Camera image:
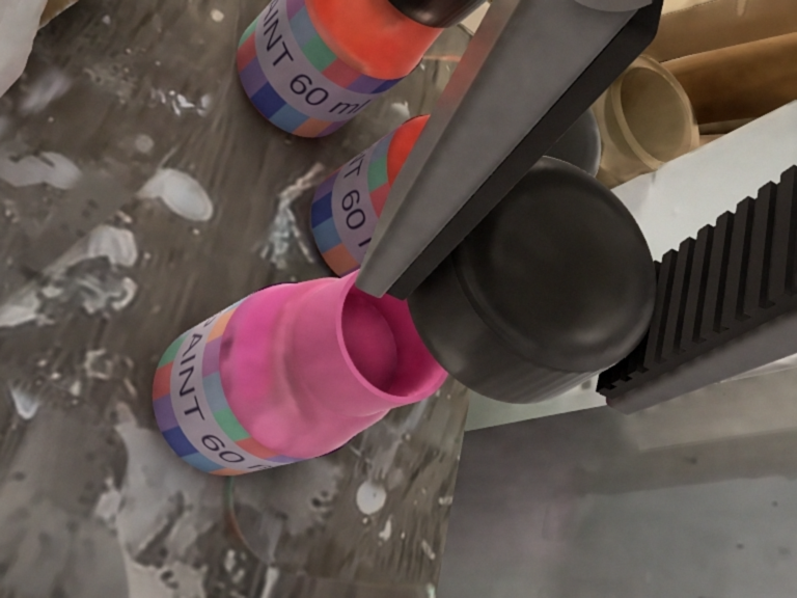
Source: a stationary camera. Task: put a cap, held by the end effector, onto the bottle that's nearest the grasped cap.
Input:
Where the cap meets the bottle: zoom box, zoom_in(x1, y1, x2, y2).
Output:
zoom_in(240, 160, 640, 560)
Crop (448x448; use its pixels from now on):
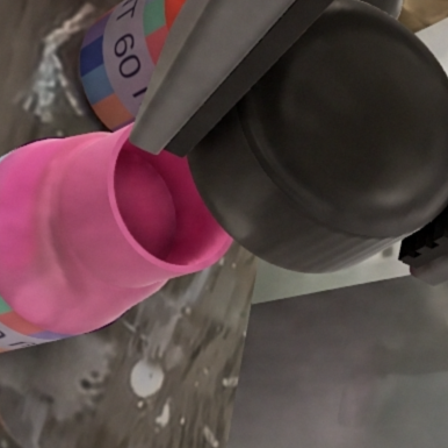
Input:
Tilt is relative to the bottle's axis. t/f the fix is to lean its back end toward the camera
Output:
false
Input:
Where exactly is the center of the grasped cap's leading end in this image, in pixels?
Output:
(297, 156)
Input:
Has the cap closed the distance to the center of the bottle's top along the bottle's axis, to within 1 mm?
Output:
No
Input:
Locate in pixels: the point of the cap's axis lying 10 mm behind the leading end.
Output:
(331, 128)
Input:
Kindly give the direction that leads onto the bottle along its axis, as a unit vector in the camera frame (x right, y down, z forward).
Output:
[-0.58, 0.25, 0.78]
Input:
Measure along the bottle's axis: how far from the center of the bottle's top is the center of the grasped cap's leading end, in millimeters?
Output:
31.6 mm
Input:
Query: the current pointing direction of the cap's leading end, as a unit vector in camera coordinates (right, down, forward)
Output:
[-0.36, 0.37, 0.86]
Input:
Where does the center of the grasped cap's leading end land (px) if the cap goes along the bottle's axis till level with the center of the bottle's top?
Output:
(172, 202)
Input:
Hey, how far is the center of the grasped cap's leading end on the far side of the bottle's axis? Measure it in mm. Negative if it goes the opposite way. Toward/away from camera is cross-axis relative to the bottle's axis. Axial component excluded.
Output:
-1.7
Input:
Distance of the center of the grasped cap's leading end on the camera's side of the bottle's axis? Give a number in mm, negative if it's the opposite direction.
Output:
+1.7
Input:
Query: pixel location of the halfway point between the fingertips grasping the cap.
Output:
(308, 151)
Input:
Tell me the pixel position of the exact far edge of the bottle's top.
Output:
(234, 169)
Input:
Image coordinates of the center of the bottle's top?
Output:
(176, 191)
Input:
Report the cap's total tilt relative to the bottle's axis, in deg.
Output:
15
